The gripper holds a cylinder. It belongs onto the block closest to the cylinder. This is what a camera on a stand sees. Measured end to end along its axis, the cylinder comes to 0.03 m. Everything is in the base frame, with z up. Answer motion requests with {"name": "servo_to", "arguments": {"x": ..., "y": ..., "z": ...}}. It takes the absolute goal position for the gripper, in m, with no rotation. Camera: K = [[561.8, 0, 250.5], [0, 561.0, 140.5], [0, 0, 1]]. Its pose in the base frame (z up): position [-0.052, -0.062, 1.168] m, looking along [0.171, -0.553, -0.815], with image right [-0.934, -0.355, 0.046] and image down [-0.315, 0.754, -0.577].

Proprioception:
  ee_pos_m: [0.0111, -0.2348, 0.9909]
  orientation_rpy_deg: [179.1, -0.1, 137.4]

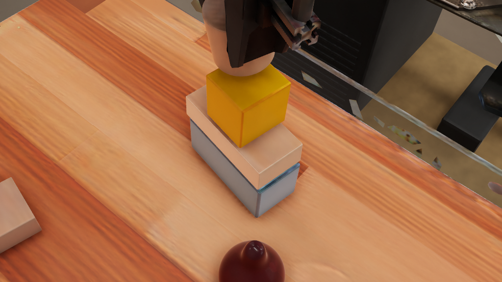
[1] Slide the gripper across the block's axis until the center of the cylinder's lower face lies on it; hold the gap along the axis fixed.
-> {"name": "servo_to", "arguments": {"x": 0.0047, "y": -0.2250, "z": 0.9909}}
